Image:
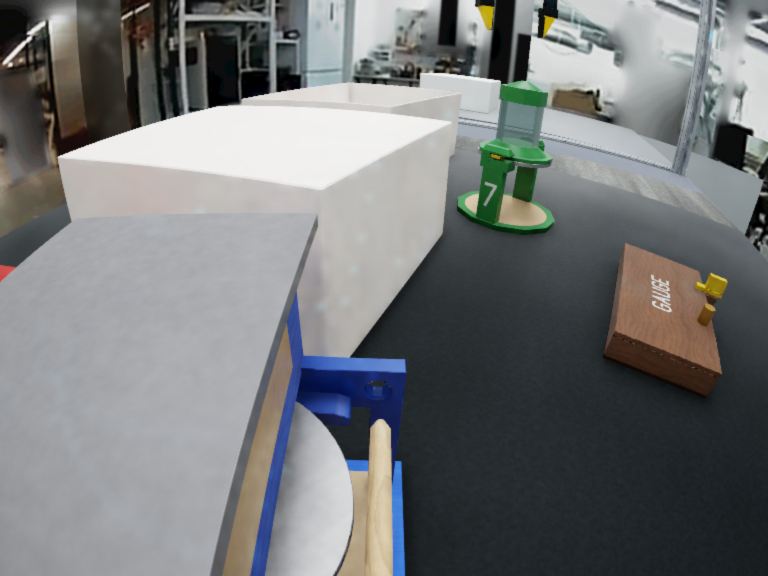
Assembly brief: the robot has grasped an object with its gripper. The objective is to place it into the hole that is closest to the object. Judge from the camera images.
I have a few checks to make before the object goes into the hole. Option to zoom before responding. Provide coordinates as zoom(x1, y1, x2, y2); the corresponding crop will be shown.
zoom(290, 360, 440, 510)
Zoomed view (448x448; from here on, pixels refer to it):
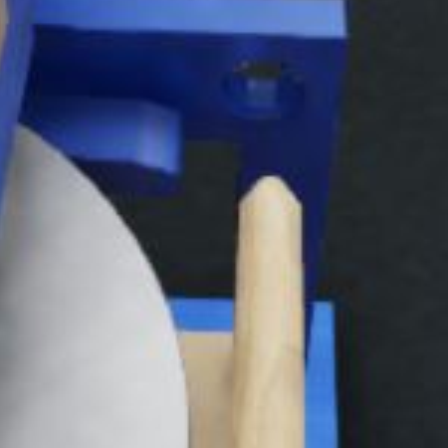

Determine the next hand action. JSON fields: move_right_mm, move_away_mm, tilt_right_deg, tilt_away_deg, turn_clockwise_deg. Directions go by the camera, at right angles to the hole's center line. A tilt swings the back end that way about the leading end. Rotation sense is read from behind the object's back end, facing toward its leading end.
{"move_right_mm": -1.1, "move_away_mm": -6.3, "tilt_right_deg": 0, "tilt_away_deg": 12, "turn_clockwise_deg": 0}
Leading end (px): [270, 184]
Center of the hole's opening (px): [263, 91]
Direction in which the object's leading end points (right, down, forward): [0.00, -0.37, 0.93]
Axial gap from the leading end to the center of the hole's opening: 11.5 mm
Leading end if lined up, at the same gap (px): [262, 156]
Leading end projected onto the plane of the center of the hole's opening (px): [270, 120]
